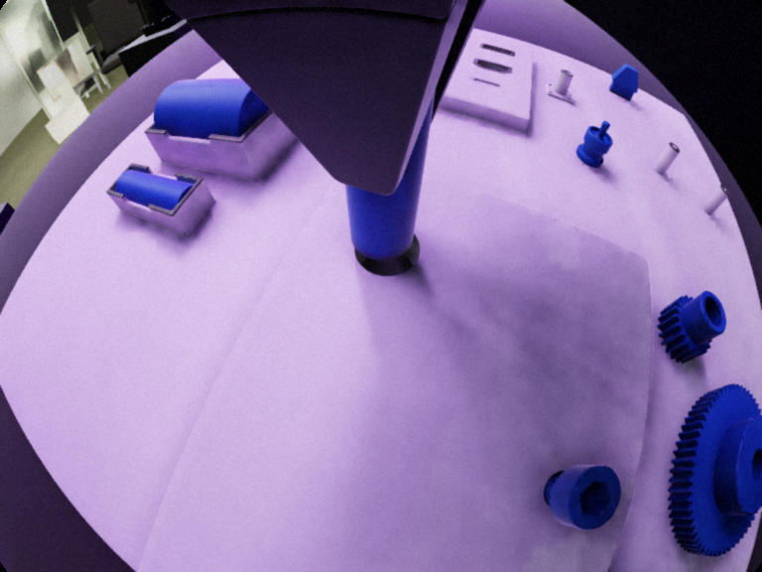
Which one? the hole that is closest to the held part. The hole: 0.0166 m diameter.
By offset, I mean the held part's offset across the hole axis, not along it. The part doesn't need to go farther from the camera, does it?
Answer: No, it doesn't.
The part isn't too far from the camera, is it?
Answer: Yes, it is.
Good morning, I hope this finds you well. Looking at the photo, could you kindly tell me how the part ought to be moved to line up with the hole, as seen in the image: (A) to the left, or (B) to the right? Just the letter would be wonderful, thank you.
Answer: B
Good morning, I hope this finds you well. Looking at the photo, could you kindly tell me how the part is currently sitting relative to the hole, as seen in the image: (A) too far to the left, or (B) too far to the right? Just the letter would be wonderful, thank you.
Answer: A
